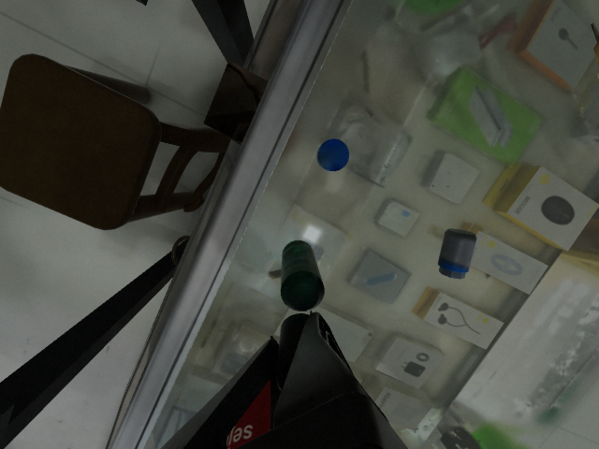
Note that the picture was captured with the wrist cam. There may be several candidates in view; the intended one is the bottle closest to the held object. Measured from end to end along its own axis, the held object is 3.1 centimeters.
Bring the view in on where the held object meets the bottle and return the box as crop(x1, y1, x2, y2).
crop(260, 260, 360, 360)
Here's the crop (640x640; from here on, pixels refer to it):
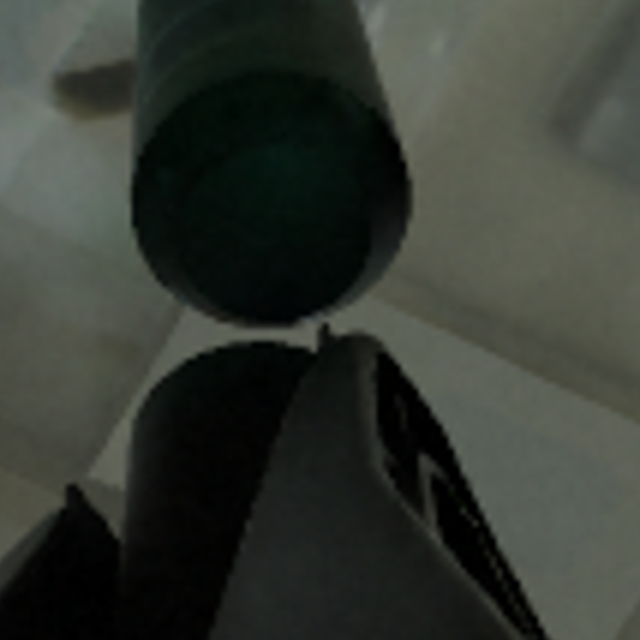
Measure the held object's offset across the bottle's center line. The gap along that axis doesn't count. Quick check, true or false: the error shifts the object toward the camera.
False
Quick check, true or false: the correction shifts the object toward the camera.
True
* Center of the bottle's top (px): (276, 235)
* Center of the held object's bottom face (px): (257, 453)
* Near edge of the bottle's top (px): (265, 139)
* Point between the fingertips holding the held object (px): (242, 484)
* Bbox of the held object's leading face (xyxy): [128, 340, 385, 561]
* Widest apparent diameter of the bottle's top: 209 px
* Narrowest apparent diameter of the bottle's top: 188 px
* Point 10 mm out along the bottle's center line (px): (283, 289)
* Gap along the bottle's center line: 28.1 mm
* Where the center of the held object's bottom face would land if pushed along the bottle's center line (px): (241, 274)
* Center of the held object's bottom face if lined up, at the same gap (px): (298, 407)
